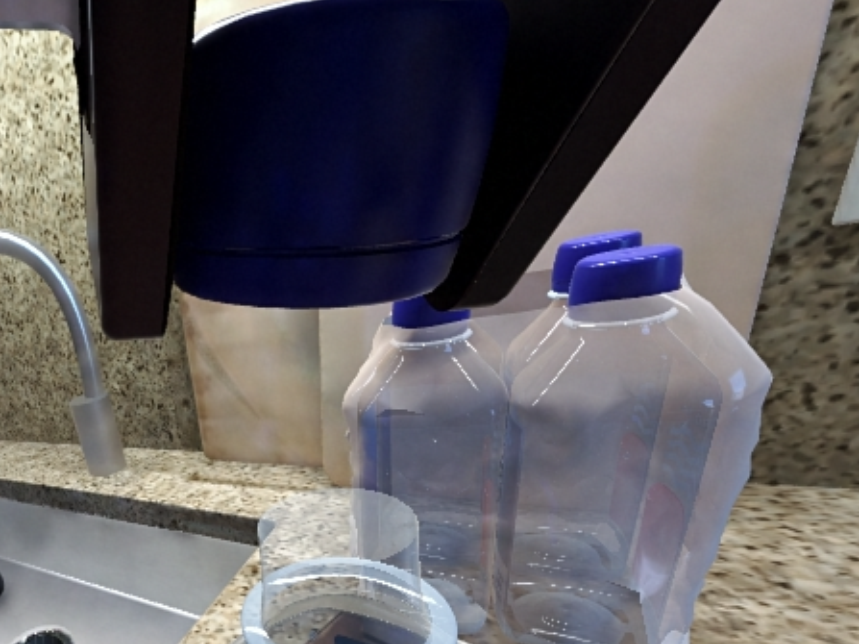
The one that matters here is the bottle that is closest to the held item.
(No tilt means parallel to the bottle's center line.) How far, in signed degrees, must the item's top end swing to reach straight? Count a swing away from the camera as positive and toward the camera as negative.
+5°

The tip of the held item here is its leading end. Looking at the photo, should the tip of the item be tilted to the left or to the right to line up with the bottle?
To the right.

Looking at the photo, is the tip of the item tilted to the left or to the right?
To the left.

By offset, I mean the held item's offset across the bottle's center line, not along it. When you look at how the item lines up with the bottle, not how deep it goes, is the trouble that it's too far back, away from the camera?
No

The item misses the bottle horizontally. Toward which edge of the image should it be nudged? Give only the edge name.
right
